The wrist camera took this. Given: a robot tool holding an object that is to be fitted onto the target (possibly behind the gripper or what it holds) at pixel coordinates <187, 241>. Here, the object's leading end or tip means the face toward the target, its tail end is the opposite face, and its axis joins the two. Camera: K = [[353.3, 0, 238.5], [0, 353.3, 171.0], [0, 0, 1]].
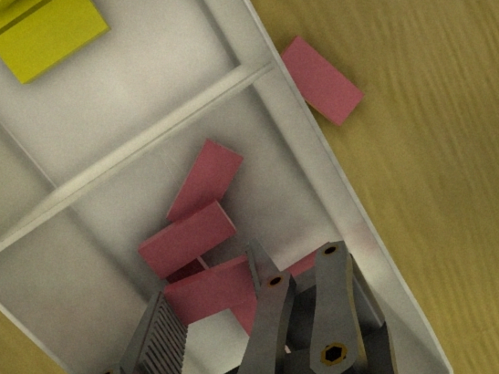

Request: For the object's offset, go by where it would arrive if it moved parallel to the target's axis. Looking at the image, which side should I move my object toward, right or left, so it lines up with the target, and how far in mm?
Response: Left, 12.3 mm
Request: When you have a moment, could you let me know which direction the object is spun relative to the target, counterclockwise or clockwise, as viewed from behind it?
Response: Clockwise
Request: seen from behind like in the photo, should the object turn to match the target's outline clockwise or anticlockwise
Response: anticlockwise
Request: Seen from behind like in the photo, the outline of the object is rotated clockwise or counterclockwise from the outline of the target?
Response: clockwise
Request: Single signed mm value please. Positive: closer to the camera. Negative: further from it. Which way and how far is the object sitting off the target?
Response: -23.6
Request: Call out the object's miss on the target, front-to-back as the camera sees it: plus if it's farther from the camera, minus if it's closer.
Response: +23.6 mm
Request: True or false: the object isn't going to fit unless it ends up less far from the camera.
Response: True
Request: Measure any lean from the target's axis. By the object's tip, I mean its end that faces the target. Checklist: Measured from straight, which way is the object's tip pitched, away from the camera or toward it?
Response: The tip is pitched 4° away from the camera.
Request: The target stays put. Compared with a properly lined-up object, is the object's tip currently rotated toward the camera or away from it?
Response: The tip is rotated 4° away from the camera.
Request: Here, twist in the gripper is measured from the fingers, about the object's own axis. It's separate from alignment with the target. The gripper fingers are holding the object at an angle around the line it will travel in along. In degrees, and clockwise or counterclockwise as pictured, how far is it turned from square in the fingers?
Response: 8 degrees, clockwise
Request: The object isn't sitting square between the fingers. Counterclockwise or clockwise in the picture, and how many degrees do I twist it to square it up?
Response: Counterclockwise, 8°
